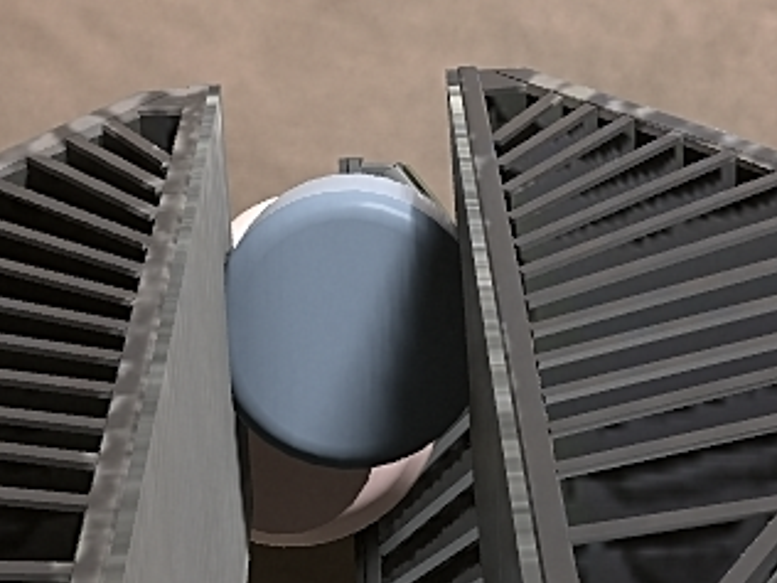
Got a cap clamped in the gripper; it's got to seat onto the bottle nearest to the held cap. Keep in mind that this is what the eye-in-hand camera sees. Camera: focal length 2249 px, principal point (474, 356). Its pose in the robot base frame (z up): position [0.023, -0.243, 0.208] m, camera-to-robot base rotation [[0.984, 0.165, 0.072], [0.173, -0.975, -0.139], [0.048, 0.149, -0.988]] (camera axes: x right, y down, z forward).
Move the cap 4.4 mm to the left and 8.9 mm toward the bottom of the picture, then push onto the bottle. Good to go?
Yes. It's already straight, so go ahead.
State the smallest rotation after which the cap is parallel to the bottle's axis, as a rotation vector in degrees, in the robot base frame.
[0, 1, 0]
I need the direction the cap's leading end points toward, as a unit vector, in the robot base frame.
[0.01, 0.00, -1.00]
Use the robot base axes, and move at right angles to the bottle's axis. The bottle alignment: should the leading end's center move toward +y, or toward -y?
-y
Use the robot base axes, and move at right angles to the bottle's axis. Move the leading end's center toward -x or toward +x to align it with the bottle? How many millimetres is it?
2.8 mm -x
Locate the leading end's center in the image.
(353, 299)
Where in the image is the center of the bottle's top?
(282, 442)
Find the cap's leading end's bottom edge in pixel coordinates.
(354, 423)
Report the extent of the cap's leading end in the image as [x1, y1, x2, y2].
[226, 172, 479, 423]
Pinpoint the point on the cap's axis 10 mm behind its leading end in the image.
(350, 321)
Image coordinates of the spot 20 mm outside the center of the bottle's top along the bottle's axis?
(268, 514)
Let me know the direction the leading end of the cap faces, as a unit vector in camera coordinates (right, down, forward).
[-0.04, -0.15, 0.99]
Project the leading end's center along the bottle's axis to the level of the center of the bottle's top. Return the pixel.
(353, 297)
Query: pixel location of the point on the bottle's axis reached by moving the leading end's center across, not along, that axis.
(281, 445)
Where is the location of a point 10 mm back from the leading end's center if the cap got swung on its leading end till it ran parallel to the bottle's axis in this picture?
(352, 321)
